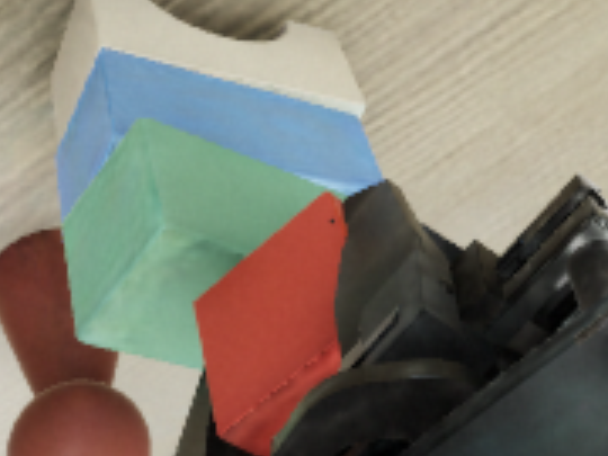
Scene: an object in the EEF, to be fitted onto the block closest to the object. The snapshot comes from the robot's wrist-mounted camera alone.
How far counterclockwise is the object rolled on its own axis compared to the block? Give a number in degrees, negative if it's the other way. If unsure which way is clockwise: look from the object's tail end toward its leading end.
-11
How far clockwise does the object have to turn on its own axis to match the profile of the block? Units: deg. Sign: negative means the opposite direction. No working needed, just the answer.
-11
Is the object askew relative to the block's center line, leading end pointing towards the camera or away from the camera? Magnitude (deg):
Away, 7°
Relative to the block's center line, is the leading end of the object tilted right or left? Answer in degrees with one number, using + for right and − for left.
0
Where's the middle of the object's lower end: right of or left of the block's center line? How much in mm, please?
Right, 11.3 mm
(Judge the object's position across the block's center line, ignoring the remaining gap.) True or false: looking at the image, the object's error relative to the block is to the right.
True
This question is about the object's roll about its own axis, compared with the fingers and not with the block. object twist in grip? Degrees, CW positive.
+9°
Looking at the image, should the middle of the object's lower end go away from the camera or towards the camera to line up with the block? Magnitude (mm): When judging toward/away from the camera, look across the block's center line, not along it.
Away, 12.3 mm
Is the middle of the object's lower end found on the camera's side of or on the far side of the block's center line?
Camera's side
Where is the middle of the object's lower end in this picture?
(318, 286)
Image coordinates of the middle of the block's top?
(261, 328)
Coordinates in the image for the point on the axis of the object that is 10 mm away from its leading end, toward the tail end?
(331, 326)
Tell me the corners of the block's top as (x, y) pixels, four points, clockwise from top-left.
(163, 225), (430, 315), (339, 409), (72, 343)
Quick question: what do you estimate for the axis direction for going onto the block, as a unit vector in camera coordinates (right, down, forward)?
[-0.27, -0.68, 0.68]
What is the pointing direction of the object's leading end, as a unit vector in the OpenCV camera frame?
[-0.25, -0.59, 0.76]
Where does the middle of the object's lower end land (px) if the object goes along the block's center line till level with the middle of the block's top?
(311, 264)
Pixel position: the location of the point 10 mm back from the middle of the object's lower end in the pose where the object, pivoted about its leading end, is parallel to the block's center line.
(333, 331)
